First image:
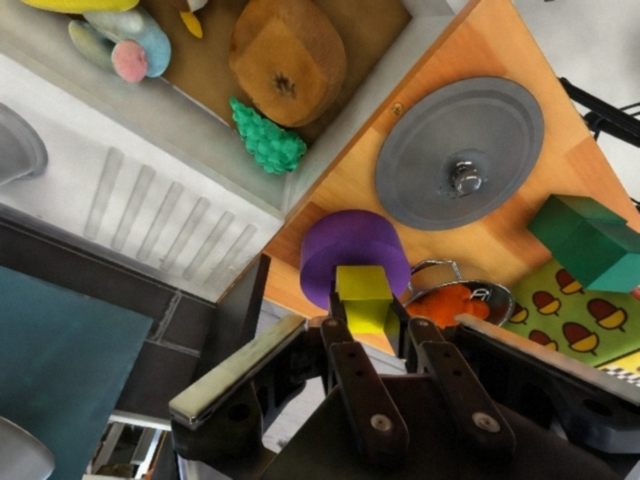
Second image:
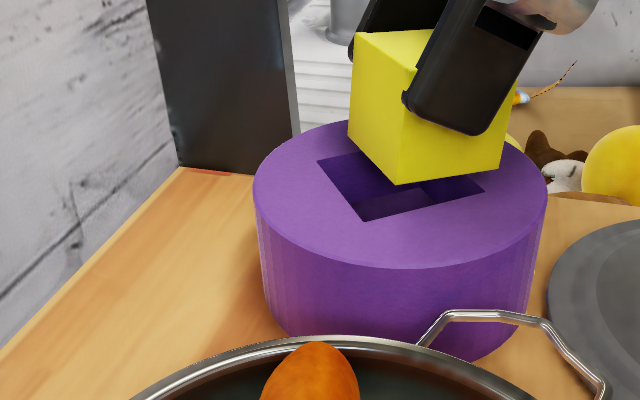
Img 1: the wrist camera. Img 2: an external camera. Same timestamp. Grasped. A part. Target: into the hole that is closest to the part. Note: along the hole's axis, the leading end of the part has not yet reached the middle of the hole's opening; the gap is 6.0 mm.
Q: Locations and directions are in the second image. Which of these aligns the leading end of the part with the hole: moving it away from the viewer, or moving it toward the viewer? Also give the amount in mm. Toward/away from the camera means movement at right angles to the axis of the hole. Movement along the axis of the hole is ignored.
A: 2.8 mm toward

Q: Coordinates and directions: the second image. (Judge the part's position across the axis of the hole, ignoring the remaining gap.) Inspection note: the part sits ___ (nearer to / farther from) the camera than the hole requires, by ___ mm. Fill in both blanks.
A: Farther from, 2.8 mm

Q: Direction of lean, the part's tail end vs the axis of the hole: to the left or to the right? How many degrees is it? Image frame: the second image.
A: 4° right

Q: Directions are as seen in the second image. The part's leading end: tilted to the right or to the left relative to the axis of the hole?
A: Left

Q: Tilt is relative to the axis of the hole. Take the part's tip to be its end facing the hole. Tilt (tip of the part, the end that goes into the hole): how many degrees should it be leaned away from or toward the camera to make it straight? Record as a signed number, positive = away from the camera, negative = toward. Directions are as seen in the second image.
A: 2°

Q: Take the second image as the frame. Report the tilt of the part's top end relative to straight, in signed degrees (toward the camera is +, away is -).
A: -2°

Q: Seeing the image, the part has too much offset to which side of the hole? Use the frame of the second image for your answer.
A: The right

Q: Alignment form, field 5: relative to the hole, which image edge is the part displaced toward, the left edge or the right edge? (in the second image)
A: Right edge
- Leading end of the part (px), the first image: (357, 282)
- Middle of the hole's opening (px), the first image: (354, 282)
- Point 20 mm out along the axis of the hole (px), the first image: (358, 306)
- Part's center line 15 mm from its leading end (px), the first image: (360, 299)
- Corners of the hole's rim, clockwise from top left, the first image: (332, 264), (382, 265), (374, 297), (330, 297)
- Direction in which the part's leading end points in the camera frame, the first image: [-0.02, -0.57, 0.82]
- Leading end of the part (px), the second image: (419, 151)
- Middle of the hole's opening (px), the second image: (396, 175)
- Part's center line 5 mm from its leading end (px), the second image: (422, 134)
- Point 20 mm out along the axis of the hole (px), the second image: (398, 106)
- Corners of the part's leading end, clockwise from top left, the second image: (346, 135), (440, 123), (499, 168), (394, 186)
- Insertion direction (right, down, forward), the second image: [0.04, 0.84, 0.54]
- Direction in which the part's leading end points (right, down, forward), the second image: [-0.04, 0.85, 0.52]
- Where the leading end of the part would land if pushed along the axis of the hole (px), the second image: (418, 171)
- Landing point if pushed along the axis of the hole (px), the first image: (356, 276)
